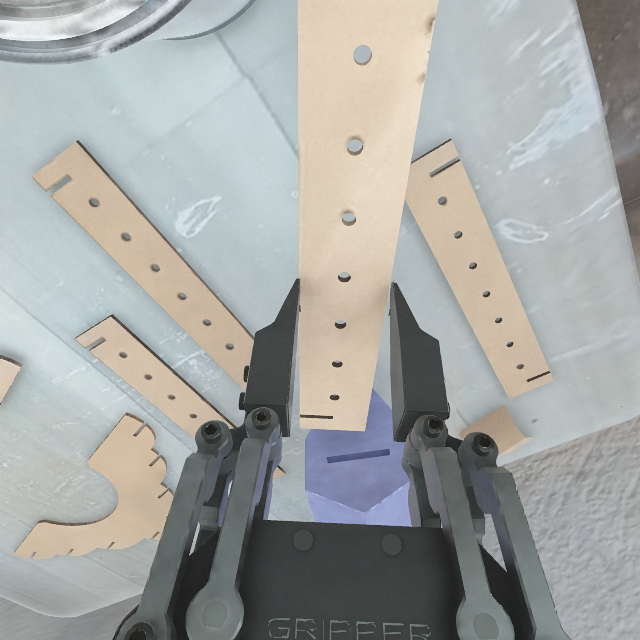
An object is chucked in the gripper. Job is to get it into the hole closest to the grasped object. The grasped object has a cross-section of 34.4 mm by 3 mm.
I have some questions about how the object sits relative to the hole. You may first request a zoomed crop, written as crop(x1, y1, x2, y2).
crop(130, 200, 450, 520)
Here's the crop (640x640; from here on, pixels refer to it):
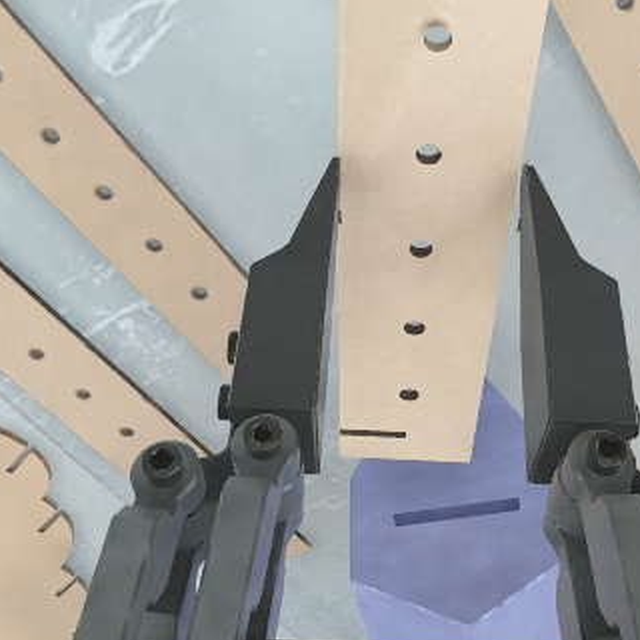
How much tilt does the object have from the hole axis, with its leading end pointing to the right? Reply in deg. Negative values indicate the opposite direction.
-11
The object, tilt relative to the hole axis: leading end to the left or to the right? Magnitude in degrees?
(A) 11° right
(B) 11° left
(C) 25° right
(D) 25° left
B
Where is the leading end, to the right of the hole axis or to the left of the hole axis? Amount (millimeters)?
10 mm left
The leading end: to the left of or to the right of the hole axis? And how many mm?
10 mm left
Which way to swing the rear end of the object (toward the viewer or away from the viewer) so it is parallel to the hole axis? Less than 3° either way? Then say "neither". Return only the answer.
Away
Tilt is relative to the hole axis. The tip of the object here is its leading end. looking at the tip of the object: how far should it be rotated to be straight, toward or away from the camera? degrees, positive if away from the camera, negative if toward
-9°
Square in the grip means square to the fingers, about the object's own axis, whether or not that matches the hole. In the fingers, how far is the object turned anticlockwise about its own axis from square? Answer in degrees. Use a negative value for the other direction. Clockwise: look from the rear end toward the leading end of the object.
0
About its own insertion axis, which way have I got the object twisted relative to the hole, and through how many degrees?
Clockwise, through 4 degrees.
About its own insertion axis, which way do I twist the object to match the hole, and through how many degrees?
Counterclockwise, through 4 degrees.
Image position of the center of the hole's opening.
[456, 512]
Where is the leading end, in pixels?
[404, 454]
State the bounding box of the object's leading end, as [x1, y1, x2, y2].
[339, 446, 469, 462]
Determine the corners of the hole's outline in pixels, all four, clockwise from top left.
[392, 514], [518, 497], [520, 510], [393, 527]
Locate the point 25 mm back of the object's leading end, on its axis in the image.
[409, 396]
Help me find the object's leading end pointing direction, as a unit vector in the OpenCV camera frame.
[-0.03, 0.73, 0.68]
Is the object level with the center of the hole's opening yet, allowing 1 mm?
No
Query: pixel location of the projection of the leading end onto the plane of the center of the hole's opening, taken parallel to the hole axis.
[419, 513]
